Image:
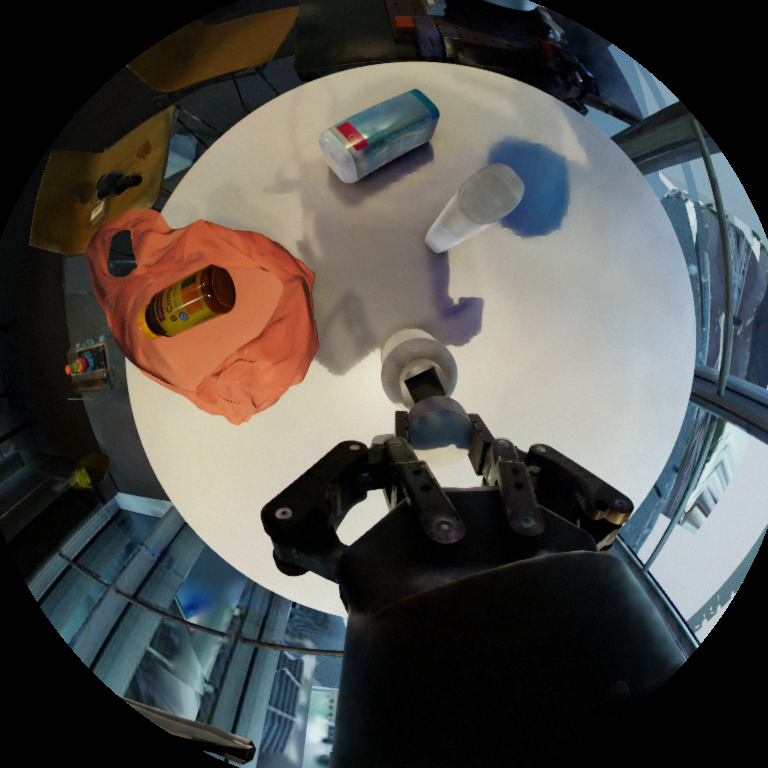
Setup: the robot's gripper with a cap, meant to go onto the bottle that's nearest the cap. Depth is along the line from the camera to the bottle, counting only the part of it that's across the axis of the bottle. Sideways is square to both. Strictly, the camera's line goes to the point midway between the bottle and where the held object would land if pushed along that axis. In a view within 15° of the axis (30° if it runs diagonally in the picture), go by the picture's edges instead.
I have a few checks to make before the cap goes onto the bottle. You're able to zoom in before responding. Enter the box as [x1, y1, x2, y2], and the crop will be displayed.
[360, 350, 520, 510]
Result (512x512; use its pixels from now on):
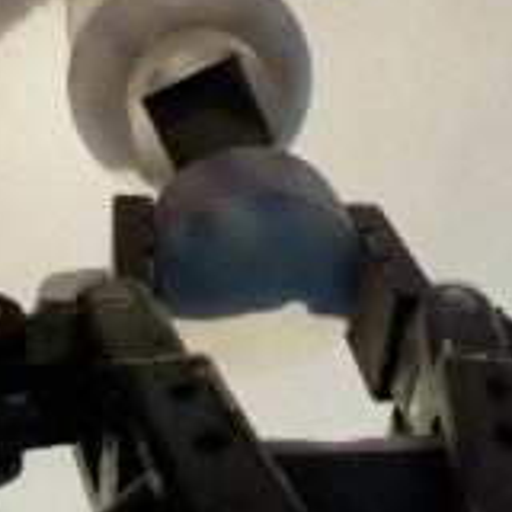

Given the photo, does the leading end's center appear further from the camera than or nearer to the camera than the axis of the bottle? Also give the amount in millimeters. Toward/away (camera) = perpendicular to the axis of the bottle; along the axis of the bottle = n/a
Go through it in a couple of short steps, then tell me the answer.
Leading end at [245, 237], bottle at [209, 121]
Gap along the axis ≈ 16.8 mm
Pushed straight on, it lands at [230, 201]
Its miss has a component of 81.9 px further from the camera
Scale that way ≈ 4.5 px/mm
Offset = 81.9 / 4.5 = 18.2 mm
Answer: 18.2 mm further
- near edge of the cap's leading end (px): [208, 154]
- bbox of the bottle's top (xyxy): [131, 46, 285, 193]
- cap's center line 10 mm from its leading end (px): [251, 265]
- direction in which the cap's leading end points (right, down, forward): [0.04, -0.38, 0.92]
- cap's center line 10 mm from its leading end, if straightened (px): [254, 261]
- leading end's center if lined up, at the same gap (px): [222, 151]
